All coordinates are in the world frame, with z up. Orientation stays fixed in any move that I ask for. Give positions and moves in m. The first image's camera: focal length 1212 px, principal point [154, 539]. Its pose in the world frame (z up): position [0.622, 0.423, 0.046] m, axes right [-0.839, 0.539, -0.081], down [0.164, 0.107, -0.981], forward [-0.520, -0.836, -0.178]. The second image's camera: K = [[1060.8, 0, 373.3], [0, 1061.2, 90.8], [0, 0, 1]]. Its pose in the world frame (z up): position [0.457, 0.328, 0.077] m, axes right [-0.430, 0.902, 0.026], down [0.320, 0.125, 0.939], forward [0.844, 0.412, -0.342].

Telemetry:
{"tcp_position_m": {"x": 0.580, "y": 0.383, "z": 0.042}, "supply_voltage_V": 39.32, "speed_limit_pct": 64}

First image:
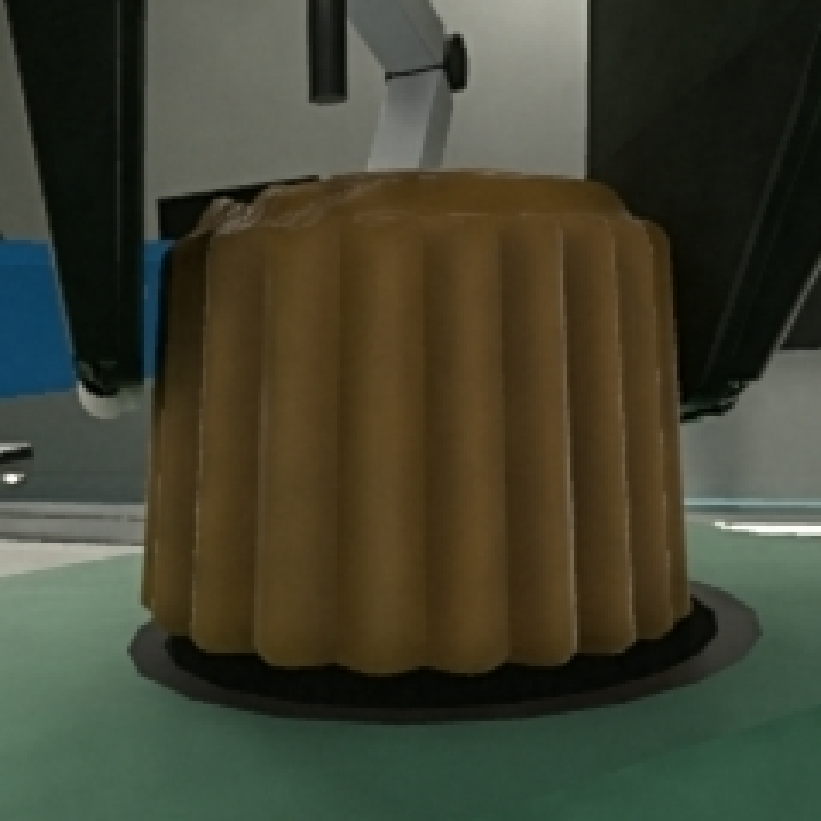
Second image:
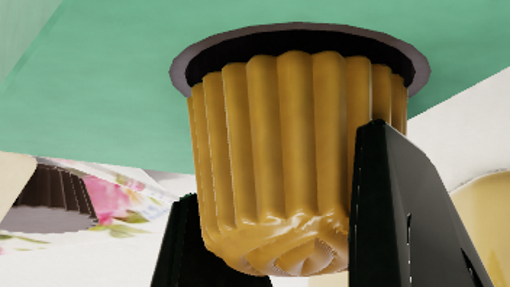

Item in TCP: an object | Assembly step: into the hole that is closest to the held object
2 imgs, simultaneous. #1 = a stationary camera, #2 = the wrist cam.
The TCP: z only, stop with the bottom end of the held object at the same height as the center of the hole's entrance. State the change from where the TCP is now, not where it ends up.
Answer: {"x": 0.000, "y": 0.000, "z": -0.002}
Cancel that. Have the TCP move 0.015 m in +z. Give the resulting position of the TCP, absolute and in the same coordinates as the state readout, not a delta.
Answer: {"x": 0.580, "y": 0.383, "z": 0.057}
